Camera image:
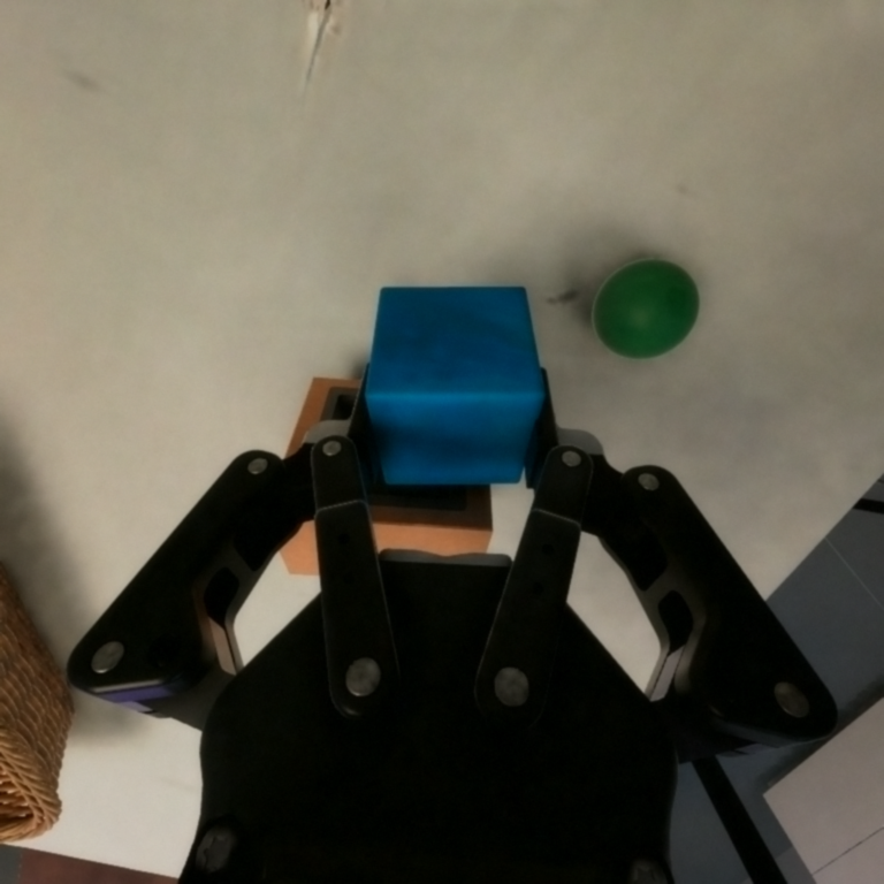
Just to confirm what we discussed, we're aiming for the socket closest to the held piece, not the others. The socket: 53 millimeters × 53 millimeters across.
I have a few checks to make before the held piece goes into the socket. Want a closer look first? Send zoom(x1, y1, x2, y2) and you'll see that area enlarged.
zoom(160, 130, 670, 640)
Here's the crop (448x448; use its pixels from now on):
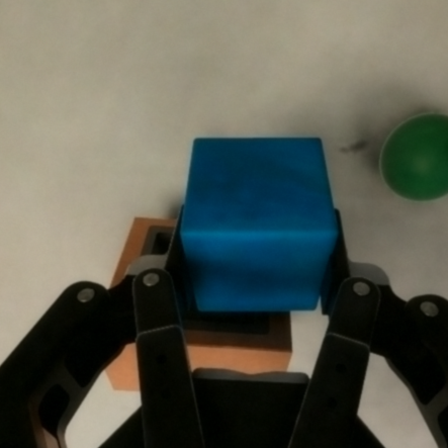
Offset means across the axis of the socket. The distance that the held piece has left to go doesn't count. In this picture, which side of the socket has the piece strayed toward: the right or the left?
It has strayed toward the right.
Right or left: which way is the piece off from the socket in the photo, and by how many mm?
Right, 24.6 mm
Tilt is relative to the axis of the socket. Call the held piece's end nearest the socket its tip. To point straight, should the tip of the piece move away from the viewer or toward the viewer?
toward
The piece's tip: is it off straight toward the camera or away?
Away, by 6°.
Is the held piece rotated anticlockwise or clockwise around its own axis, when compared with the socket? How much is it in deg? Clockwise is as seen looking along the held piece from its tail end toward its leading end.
anticlockwise, 2 degrees
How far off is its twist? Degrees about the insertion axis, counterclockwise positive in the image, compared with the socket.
+2
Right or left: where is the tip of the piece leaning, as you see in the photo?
right
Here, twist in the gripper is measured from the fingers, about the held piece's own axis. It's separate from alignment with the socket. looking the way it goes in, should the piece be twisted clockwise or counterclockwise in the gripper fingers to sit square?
clockwise
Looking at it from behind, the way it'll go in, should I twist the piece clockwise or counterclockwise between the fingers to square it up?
clockwise
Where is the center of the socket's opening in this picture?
[202, 273]
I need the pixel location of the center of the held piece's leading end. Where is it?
[256, 264]
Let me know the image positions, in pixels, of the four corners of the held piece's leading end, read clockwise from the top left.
[205, 224], [305, 224], [316, 312], [197, 312]
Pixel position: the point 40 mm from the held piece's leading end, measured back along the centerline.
[257, 200]
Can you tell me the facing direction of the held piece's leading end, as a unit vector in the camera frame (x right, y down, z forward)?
[0.01, 0.57, 0.82]
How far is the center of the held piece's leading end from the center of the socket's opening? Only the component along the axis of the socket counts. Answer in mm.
9.0 mm
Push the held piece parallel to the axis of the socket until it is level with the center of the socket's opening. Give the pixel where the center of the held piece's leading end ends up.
[254, 277]
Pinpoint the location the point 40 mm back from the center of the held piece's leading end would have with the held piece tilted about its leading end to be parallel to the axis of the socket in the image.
[266, 192]
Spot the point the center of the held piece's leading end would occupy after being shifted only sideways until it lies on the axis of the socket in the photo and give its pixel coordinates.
[202, 260]
